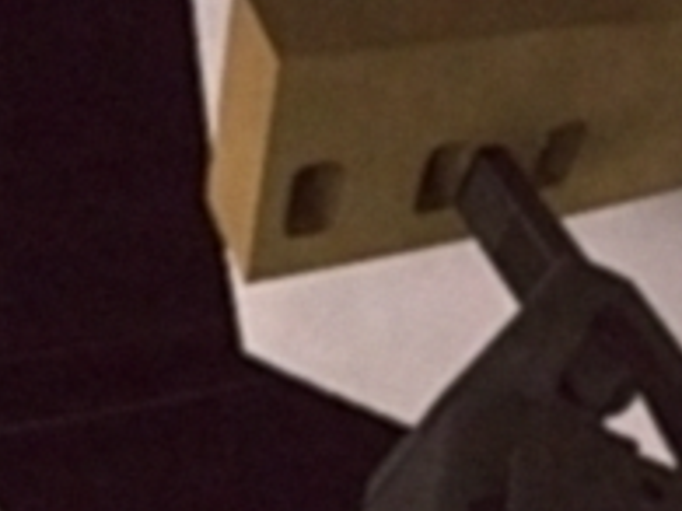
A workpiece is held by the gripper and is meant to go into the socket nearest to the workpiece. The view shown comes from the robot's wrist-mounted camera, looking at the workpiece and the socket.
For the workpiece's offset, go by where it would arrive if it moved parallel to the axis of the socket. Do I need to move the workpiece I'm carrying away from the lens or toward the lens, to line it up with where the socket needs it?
I need to move it toward the lens.
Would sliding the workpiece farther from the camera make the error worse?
Yes
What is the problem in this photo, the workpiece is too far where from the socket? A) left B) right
B
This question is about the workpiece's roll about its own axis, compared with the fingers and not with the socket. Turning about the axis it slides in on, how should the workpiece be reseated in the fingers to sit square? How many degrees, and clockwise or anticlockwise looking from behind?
11 degrees clockwise
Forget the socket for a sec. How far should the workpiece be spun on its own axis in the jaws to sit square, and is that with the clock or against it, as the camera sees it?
11 degrees with the clock
